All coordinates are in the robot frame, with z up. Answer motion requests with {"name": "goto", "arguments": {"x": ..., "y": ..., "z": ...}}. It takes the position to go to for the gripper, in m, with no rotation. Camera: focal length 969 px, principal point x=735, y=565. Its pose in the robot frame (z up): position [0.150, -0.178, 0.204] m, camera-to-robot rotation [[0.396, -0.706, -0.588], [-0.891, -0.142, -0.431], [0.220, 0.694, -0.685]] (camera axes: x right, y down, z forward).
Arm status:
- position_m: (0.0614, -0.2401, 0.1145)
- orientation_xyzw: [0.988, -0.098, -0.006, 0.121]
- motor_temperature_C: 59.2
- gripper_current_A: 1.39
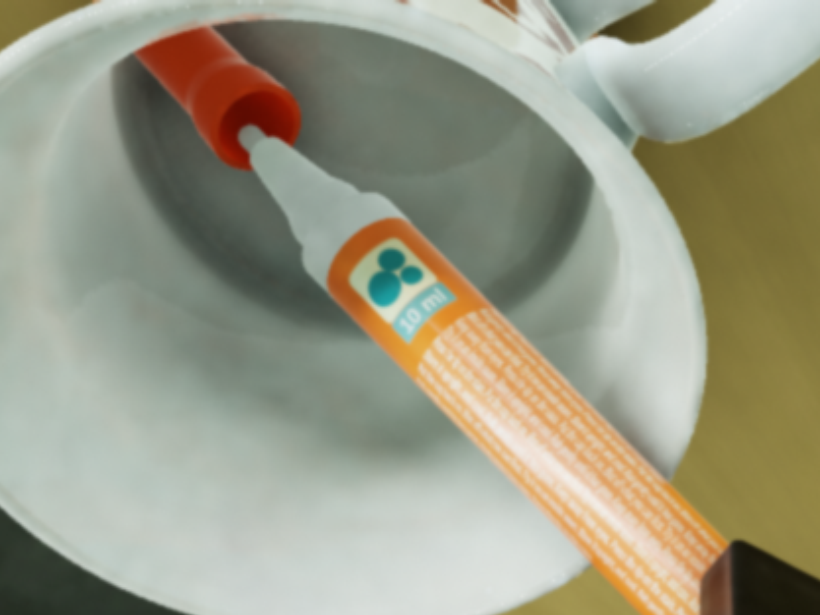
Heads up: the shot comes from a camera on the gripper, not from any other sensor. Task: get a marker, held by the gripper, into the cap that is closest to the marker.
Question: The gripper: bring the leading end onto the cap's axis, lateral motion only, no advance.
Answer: {"name": "goto", "arguments": {"x": 0.0611, "y": -0.2424, "z": 0.1125}}
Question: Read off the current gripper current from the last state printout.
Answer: 1.39 A
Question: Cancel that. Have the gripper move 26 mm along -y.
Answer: {"name": "goto", "arguments": {"x": 0.0614, "y": -0.2661, "z": 0.1145}}
